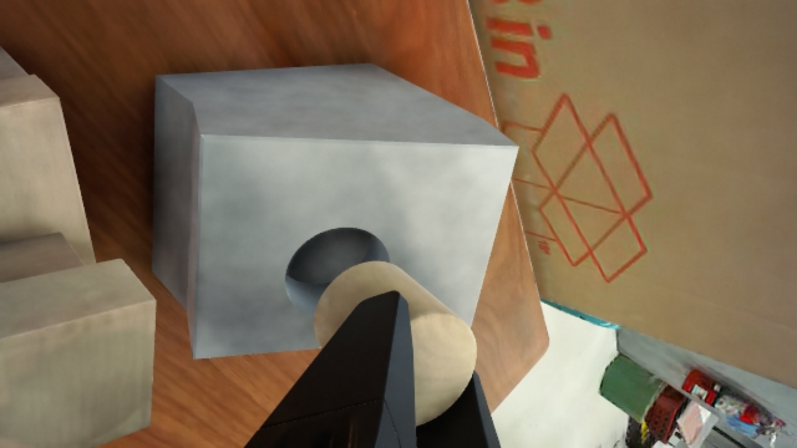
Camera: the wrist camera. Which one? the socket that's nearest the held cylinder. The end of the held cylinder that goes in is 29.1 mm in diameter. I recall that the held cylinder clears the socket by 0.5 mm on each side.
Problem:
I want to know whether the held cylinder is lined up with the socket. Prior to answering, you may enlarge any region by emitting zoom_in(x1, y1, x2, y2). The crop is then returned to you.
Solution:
zoom_in(180, 128, 500, 448)
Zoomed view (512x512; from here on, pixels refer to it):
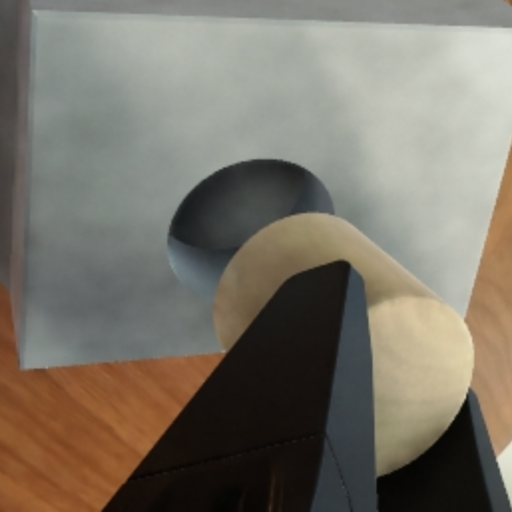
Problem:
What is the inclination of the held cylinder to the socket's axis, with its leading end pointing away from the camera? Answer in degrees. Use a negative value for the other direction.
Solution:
3
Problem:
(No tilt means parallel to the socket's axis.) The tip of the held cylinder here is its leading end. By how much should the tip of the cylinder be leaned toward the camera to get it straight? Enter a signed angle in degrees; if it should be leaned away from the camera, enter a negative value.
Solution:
3°
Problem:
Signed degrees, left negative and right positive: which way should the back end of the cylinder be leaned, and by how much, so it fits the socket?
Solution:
-11°
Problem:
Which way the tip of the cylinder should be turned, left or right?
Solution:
It should be turned to the right.
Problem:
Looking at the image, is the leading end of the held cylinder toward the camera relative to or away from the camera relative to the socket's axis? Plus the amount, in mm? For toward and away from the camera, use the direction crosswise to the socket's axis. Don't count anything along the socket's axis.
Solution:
away, 1.5 mm
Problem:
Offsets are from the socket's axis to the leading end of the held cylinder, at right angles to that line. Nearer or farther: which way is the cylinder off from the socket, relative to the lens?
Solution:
Farther
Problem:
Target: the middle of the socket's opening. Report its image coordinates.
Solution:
(253, 234)
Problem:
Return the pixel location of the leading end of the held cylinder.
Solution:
(295, 293)
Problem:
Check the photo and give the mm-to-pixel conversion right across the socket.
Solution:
5.8
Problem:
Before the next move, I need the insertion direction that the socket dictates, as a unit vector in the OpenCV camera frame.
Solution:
[-0.33, -0.47, 0.81]
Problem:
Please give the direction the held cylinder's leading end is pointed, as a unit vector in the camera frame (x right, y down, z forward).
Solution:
[-0.48, -0.34, 0.81]
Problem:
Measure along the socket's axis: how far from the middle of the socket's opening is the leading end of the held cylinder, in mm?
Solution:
17.6 mm
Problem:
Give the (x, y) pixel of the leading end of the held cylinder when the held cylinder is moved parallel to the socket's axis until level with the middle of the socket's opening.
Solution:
(265, 235)
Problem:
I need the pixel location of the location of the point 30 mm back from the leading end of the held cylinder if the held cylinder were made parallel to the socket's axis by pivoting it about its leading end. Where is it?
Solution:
(358, 419)
